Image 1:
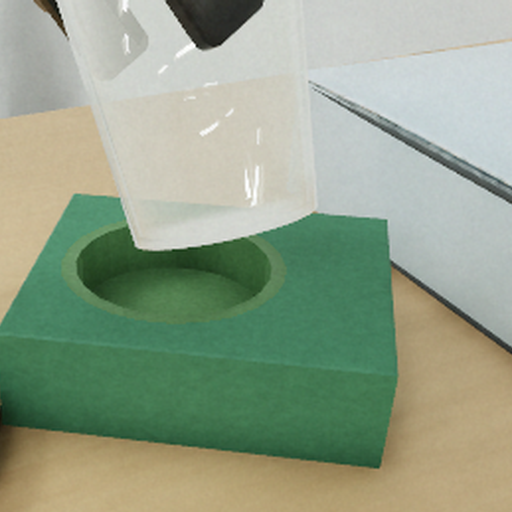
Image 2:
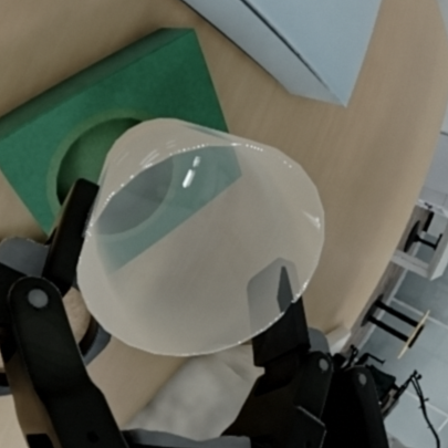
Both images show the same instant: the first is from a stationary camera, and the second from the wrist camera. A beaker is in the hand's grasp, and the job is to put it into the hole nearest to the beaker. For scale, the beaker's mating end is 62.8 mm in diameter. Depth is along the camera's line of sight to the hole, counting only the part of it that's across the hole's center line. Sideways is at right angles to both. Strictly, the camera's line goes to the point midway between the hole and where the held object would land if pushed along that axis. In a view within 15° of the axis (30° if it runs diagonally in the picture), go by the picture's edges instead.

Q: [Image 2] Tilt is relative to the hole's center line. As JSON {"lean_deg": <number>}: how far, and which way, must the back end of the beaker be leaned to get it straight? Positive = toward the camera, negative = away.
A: {"lean_deg": -19}

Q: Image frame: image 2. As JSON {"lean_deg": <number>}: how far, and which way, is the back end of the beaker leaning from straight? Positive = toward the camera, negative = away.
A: {"lean_deg": 19}

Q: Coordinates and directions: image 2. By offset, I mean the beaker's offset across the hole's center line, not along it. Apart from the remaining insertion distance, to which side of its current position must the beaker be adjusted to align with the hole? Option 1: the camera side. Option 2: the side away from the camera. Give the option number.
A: 1

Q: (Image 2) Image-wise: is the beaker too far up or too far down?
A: Too far up

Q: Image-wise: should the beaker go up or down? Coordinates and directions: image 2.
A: Down
